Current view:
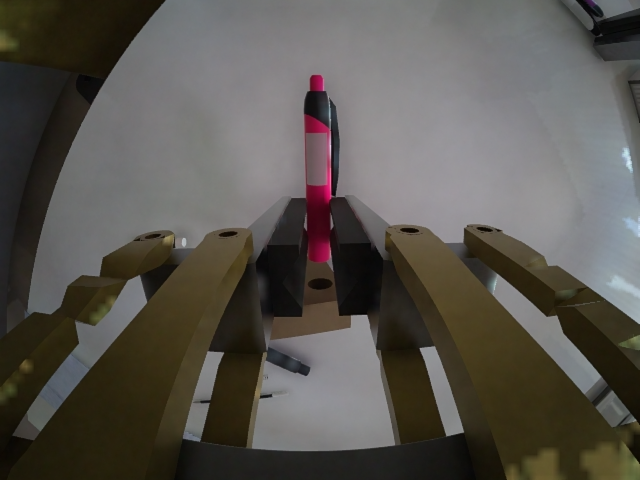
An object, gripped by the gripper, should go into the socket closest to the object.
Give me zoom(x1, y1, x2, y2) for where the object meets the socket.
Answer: zoom(230, 160, 400, 330)
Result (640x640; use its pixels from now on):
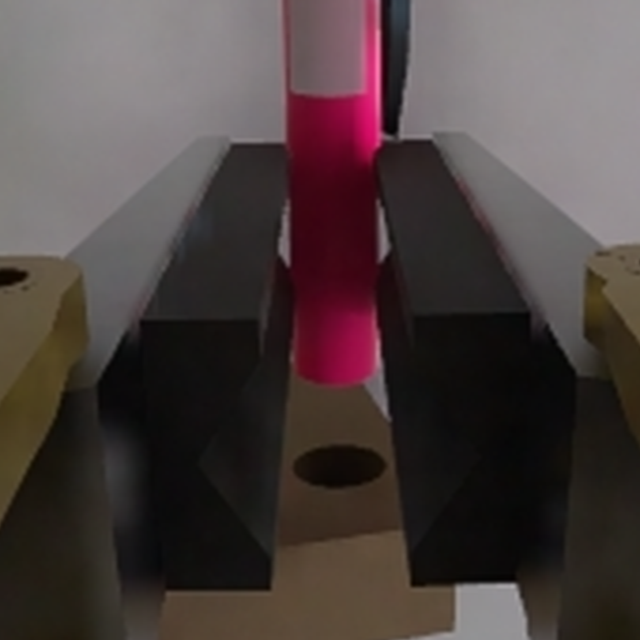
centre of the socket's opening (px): (339, 465)
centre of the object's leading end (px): (336, 364)
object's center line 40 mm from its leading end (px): (331, 59)
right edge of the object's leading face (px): (378, 364)
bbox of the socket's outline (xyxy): [292, 444, 386, 488]
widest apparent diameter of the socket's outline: 94 px
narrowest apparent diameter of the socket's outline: 43 px
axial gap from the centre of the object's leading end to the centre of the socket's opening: 13.9 mm
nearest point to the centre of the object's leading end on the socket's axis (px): (336, 369)
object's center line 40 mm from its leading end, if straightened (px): (325, 53)
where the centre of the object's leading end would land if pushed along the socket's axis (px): (339, 460)

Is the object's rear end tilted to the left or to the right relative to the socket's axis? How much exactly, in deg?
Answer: right, 0.9 deg

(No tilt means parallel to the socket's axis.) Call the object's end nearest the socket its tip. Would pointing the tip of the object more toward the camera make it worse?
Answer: No

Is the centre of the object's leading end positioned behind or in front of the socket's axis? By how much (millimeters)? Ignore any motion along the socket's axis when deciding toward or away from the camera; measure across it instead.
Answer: behind, 1.5 mm
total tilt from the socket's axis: 6.5 deg
